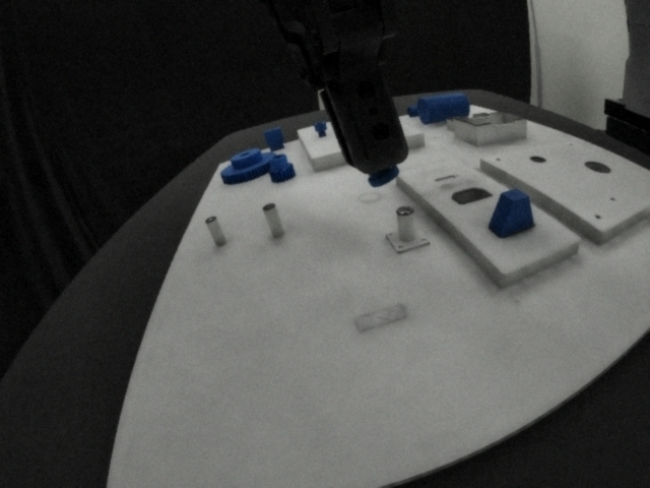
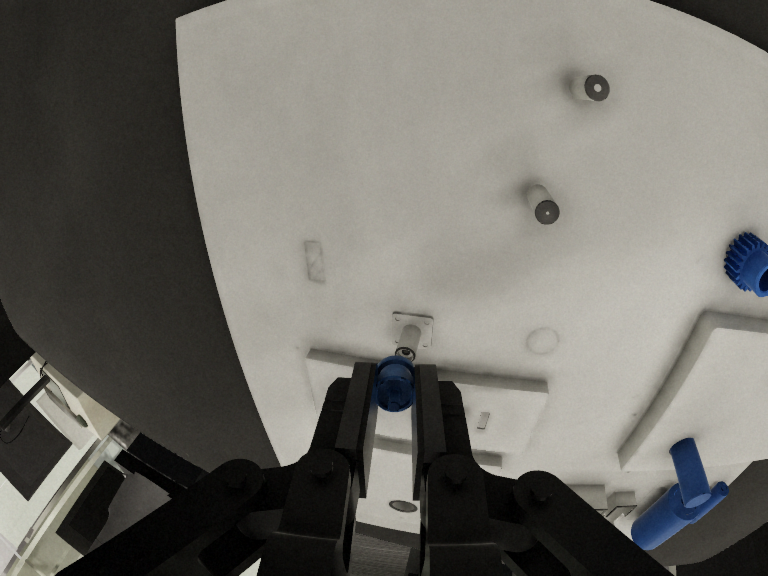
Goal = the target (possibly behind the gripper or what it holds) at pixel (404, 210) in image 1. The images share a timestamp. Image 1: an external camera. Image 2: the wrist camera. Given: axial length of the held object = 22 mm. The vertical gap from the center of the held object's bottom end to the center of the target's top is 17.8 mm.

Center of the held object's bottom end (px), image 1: [385, 178]
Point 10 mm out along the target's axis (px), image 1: [403, 190]
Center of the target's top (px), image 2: [404, 355]
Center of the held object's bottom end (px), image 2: [395, 373]
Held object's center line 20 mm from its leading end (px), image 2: [393, 403]
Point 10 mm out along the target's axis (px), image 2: [399, 373]
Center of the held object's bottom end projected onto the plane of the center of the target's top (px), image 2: [405, 341]
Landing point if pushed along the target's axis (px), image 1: [390, 214]

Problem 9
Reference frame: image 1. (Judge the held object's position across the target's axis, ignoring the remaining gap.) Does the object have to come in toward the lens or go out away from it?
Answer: out

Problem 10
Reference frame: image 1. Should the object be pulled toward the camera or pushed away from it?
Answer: pushed

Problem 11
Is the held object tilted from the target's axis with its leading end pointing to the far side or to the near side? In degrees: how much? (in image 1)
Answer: Near side, 3.4 deg

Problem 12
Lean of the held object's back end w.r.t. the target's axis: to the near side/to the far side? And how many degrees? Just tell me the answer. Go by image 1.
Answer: Far side, 3.4 deg

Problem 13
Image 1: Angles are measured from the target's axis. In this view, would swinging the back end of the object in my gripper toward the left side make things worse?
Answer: Yes

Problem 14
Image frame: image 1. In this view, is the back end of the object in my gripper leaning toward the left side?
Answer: Yes
